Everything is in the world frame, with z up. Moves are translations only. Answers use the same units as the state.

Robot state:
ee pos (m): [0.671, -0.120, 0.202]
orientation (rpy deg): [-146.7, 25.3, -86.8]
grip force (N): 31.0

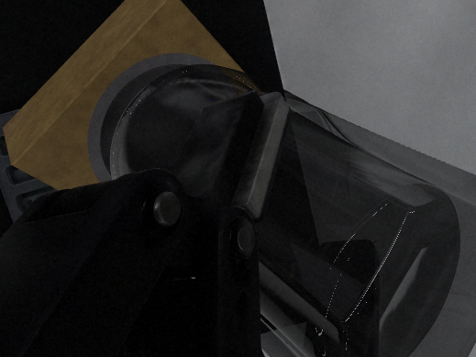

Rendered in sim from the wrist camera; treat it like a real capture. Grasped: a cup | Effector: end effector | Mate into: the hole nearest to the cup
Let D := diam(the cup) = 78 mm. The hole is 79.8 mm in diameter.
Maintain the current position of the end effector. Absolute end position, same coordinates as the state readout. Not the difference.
[0.671, -0.120, 0.202]
